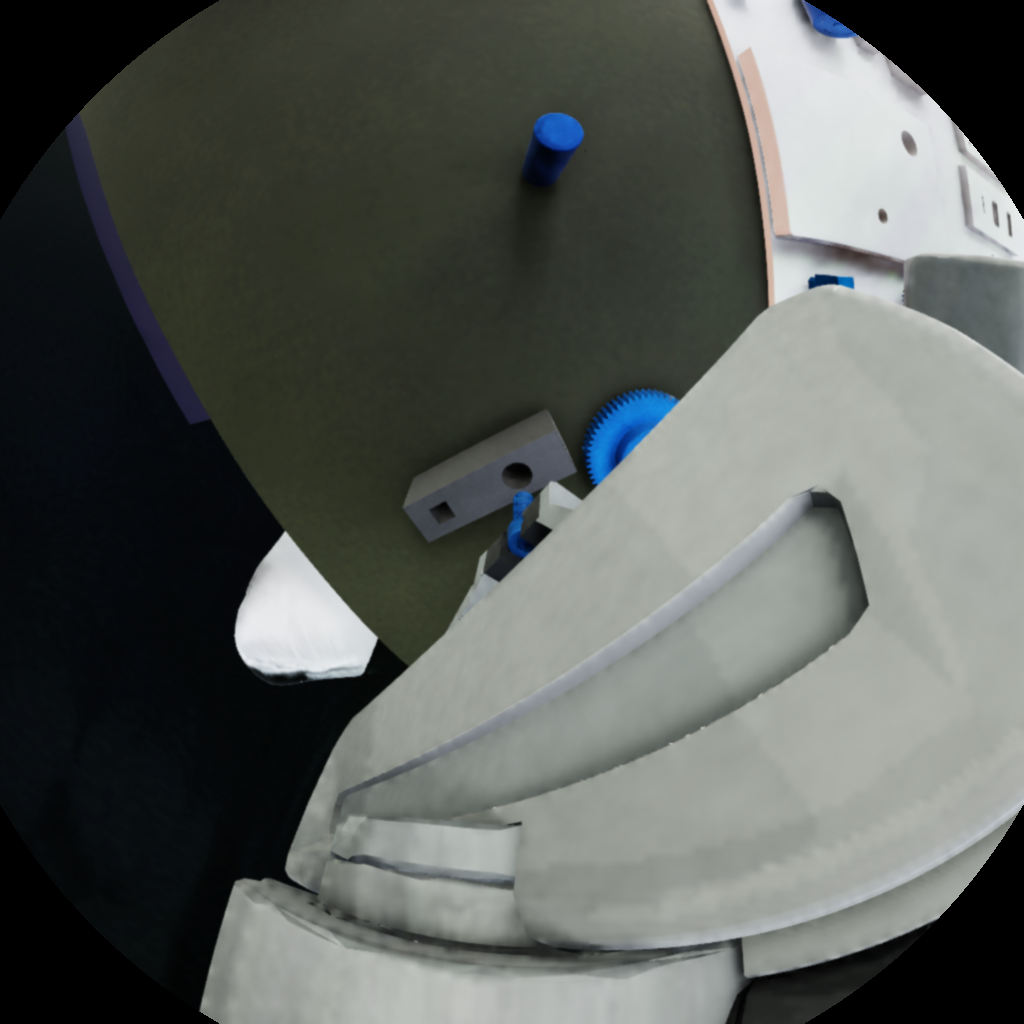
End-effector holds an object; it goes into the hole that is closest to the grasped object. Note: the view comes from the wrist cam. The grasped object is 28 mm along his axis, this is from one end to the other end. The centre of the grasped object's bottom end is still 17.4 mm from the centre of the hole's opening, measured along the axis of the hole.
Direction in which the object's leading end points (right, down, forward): [-0.02, -0.55, 0.83]
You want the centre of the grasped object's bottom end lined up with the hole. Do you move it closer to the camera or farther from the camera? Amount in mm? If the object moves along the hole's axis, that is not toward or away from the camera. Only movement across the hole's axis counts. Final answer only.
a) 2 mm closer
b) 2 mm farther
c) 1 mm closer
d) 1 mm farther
a
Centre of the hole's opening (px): (517, 476)
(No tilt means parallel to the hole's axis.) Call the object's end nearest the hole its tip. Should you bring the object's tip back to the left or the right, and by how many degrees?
The left, 2°
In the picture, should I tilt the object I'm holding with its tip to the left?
Yes
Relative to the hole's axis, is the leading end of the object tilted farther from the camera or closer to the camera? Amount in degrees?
Closer, 3°
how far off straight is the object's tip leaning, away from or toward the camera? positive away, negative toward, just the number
-3°
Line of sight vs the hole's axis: 26°
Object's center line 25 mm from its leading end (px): (526, 539)
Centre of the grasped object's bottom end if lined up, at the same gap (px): (519, 495)
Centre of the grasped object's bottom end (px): (523, 499)
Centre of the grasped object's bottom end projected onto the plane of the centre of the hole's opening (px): (520, 479)
